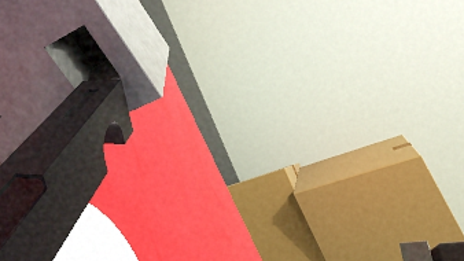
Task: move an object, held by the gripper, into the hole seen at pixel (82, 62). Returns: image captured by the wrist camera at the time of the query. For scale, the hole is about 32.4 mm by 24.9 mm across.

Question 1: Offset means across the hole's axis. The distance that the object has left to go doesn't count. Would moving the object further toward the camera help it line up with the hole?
Yes
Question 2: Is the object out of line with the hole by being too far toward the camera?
No
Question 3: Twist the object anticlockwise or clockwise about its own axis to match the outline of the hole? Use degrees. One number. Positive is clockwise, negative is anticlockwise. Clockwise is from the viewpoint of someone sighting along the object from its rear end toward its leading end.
-19
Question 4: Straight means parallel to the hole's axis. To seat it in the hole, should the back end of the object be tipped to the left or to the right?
right
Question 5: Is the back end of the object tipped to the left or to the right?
left
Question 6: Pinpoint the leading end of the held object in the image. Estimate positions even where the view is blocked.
(108, 106)
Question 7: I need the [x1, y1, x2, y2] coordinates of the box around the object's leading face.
[82, 78, 133, 131]
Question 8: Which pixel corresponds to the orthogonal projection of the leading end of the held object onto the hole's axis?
(80, 67)
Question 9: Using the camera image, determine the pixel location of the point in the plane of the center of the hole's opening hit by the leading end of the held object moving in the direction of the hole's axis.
(109, 100)
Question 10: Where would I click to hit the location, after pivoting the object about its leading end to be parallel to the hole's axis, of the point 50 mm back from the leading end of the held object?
(86, 173)
